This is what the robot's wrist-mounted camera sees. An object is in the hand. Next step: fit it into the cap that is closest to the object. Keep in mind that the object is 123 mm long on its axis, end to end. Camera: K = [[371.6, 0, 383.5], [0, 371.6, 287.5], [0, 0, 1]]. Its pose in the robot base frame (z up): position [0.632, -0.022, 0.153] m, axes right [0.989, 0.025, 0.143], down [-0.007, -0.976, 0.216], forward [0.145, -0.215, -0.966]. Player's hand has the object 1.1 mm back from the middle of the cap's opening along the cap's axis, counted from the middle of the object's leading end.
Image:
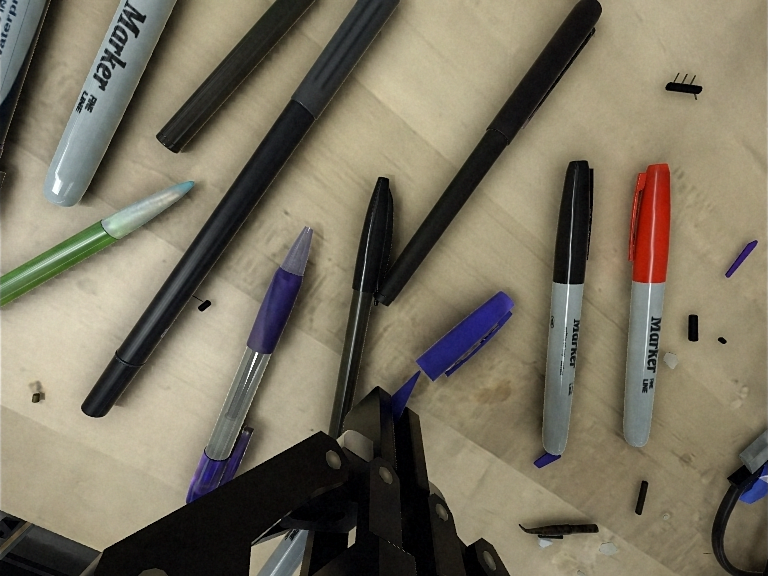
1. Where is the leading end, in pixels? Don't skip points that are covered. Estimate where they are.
(420, 370)
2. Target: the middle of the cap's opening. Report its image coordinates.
(424, 371)
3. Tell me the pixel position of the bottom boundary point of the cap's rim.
(431, 380)
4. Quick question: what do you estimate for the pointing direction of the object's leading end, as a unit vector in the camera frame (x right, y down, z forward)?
[0.60, -0.79, 0.13]
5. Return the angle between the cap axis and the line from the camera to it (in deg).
90
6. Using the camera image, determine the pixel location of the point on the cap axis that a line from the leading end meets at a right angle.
(422, 373)
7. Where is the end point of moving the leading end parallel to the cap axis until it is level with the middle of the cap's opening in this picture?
(422, 368)
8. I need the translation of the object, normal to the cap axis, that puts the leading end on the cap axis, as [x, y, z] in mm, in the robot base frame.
[3.0, -4.8, -7.6]
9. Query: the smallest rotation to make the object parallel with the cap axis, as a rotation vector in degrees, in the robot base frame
[4, -6, -11]
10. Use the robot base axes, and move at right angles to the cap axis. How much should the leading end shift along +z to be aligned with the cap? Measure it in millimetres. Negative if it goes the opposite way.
-7.6
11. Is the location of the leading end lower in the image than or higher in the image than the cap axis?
Higher
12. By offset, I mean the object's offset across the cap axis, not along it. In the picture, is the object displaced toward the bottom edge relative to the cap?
No
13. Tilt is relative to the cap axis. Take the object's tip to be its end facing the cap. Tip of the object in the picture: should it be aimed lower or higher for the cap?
lower
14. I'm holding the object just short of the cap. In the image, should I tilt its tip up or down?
Down
